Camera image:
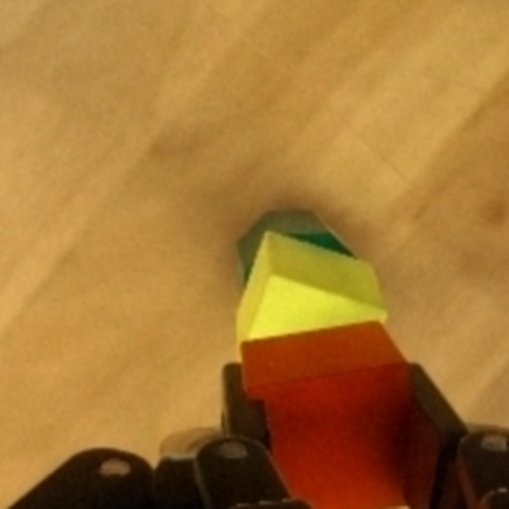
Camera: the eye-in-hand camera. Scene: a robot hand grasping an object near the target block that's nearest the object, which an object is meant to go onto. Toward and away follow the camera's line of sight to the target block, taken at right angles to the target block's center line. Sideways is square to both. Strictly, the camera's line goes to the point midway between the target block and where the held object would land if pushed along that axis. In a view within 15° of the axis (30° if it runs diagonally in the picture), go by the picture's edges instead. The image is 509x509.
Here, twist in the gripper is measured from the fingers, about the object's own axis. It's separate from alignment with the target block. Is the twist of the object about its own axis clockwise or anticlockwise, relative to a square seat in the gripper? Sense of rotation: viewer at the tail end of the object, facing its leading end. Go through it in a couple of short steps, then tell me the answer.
Across its leading end, its midline runs from (247,405) to (387,382)
Square in the fingers, that would run from (247,394) to (386,392)
So it's rolled about 9° anticlockwise
=> anticlockwise

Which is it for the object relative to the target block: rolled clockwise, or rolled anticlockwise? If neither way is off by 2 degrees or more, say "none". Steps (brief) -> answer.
Across its leading end, its midline runs from (247,405) to (387,382)
Matched to the target block, that would run from (251,374) to (381,411)
So it's rolled about 27° anticlockwise
=> anticlockwise
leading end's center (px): (318,393)
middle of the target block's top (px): (312,340)
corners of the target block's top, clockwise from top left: (269,273), (389,310), (351,403), (234,370)
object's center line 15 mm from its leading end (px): (329,421)
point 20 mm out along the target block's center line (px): (325,369)
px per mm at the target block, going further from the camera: 3.5
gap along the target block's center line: 31.6 mm
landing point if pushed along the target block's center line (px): (298,345)
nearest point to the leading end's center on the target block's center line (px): (334,388)
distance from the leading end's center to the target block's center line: 4.0 mm
